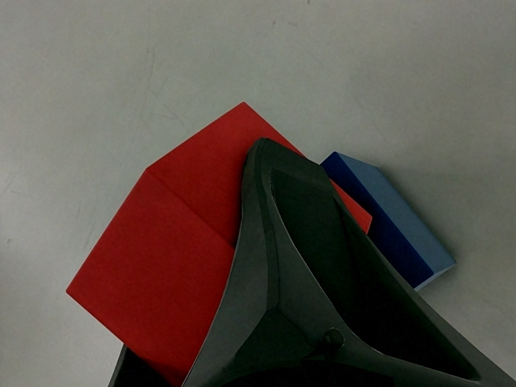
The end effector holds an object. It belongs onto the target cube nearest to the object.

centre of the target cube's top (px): [323, 255]
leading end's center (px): [259, 209]
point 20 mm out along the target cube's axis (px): [296, 259]
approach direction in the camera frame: [0.52, 0.06, 0.86]
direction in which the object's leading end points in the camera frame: [0.36, -0.43, 0.83]
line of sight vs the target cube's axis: 23°
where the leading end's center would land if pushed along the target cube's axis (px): [286, 211]

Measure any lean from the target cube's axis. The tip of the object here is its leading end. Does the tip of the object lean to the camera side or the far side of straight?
It leans to the far side, by 5°.

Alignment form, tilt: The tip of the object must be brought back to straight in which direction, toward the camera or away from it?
The tip must be brought back 5° toward the camera.

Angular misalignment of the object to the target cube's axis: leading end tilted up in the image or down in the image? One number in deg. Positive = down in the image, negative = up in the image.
-29

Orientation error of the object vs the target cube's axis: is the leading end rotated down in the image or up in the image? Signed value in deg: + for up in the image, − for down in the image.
+29

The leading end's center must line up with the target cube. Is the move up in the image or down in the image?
down

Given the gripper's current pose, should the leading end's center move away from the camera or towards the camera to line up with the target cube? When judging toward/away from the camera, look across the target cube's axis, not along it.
towards

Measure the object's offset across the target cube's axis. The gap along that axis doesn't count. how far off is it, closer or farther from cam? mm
farther, 13 mm

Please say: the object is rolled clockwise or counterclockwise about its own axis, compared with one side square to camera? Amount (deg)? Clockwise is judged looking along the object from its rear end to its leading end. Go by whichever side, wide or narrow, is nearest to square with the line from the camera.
clockwise, 5°
